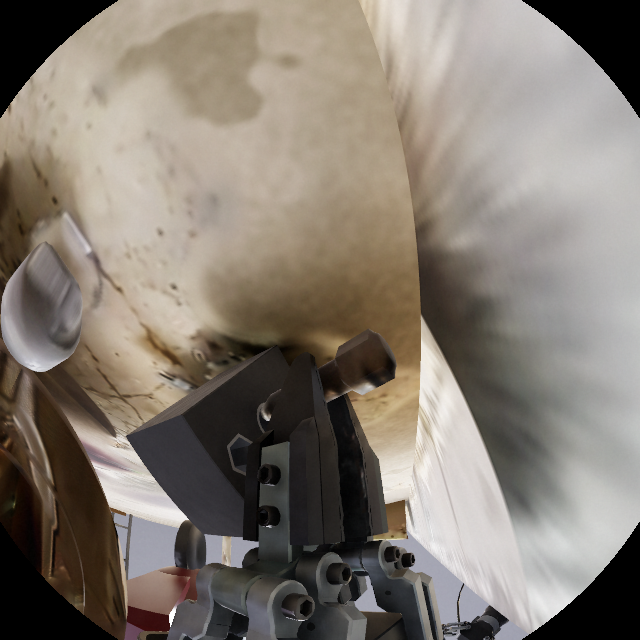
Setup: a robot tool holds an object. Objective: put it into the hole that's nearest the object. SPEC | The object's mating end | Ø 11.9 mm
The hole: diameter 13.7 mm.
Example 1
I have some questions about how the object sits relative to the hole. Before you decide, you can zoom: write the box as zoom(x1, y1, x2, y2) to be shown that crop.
zoom(220, 330, 410, 520)
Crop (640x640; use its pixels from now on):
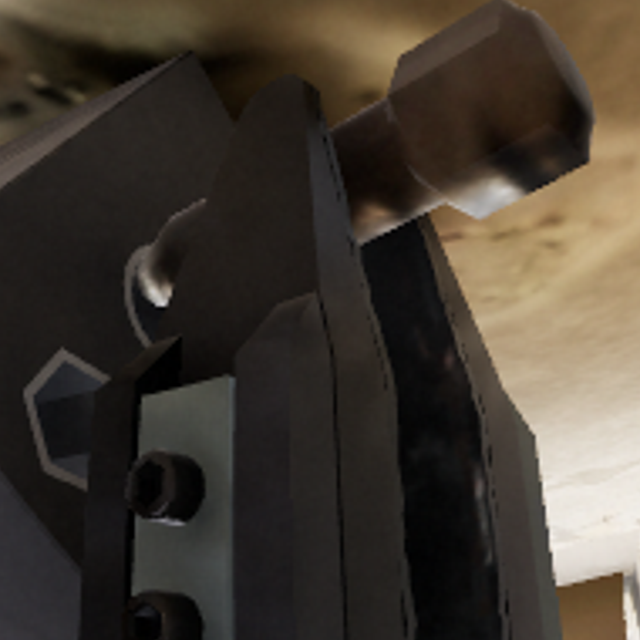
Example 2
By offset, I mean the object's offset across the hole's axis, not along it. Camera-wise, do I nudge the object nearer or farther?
farther
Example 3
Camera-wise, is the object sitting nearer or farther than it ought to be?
nearer
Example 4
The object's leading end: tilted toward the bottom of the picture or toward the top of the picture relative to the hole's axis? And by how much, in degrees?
down, 5 degrees
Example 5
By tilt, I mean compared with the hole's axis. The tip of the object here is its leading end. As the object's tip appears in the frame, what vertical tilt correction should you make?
Tip tilted up
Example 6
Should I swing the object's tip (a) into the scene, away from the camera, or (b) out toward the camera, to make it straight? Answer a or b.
b
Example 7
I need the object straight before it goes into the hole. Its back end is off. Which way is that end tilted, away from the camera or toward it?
Toward the camera.
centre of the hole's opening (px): [168, 307]
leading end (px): [152, 284]
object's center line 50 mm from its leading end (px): [527, 87]
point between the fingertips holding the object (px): [325, 114]
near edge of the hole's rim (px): [137, 318]
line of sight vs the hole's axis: 55 degrees
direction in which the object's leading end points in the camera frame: [-0.79, 0.52, 0.33]
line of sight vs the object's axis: 50 degrees
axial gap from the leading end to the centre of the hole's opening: 3 mm
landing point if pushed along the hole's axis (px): [133, 290]
